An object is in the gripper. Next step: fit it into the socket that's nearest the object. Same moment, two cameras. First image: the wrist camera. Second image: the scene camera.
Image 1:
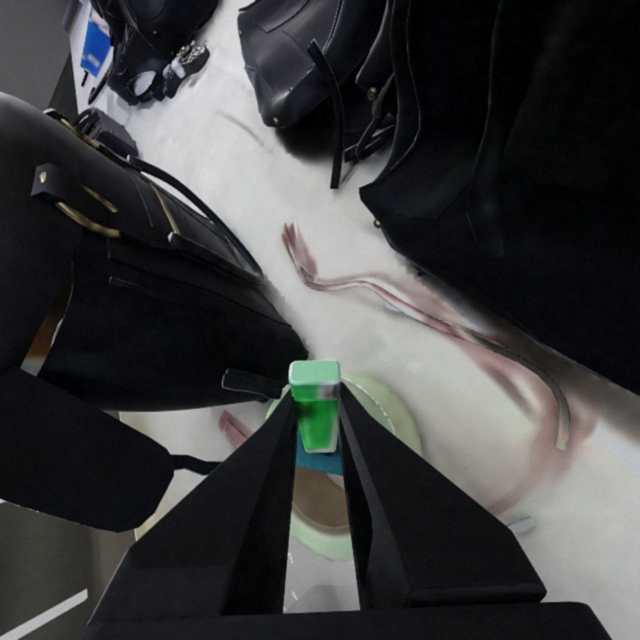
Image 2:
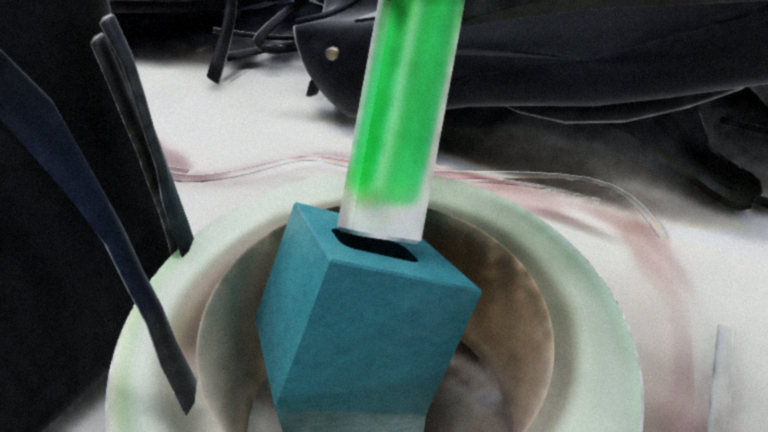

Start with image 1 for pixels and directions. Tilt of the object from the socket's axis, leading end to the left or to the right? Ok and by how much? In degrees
1.2° right
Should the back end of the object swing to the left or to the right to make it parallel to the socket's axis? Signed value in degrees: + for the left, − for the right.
-1.2
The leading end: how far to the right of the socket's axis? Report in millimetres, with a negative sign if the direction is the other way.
0.5
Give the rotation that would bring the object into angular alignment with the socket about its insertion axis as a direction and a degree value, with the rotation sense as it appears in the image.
clockwise 11.1 deg
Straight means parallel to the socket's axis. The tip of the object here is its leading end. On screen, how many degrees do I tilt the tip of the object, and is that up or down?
16.4°, up
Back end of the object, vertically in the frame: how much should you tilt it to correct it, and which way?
16.4°, down
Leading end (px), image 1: [320, 443]
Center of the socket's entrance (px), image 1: [319, 443]
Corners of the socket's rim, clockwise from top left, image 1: [305, 430], [336, 437], [334, 457], [301, 450]
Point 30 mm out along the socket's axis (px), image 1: [319, 443]
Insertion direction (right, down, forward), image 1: [0.01, 0.46, 0.89]
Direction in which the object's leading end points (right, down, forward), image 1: [0.03, 0.69, 0.72]
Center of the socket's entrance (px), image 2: [375, 245]
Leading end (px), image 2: [379, 237]
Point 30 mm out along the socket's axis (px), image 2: [422, 124]
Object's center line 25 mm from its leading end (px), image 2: [398, 133]
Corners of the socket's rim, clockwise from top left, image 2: [328, 226], [402, 244], [422, 264], [342, 246]
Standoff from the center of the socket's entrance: 1.9 mm
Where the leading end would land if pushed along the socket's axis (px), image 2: [376, 244]
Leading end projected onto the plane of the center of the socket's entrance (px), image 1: [320, 443]
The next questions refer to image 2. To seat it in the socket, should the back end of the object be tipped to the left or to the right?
right
